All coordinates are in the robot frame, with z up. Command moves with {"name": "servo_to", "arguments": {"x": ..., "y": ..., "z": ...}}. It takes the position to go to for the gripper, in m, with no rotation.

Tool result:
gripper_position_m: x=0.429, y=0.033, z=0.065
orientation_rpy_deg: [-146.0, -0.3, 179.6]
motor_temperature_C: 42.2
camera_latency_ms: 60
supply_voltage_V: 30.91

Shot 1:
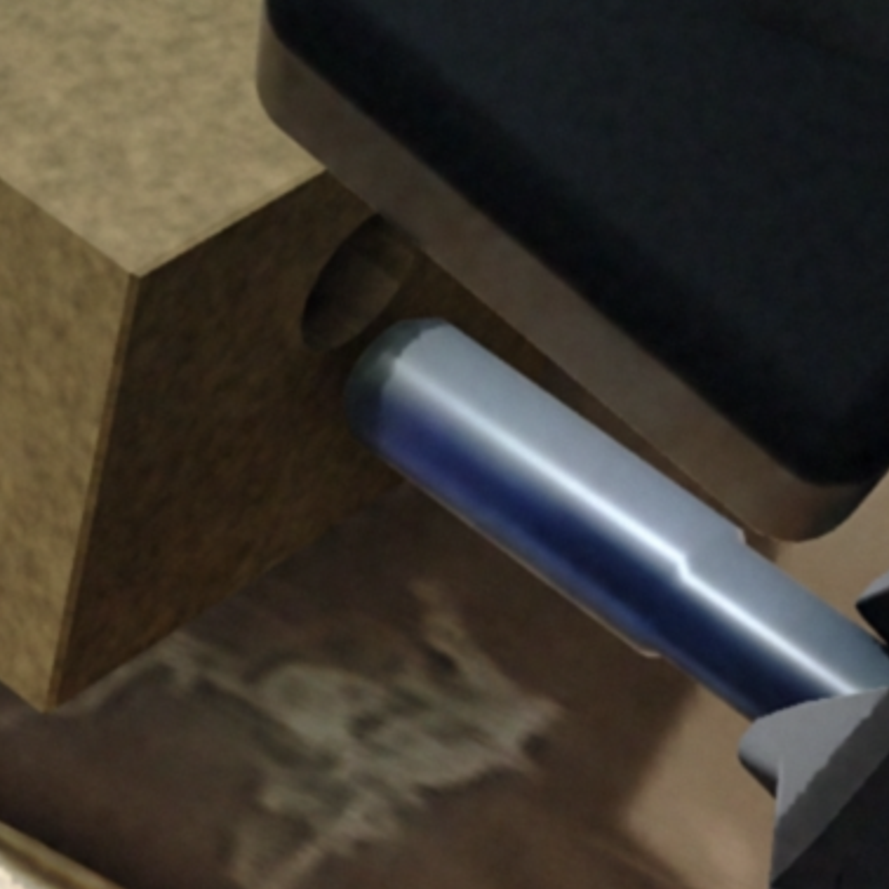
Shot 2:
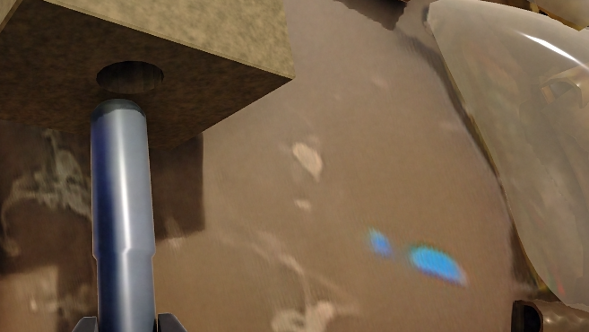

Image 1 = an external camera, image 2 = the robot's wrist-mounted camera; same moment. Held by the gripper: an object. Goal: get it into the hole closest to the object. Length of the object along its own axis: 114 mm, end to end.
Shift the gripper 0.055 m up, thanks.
{"name": "servo_to", "arguments": {"x": 0.429, "y": 0.033, "z": 0.120}}
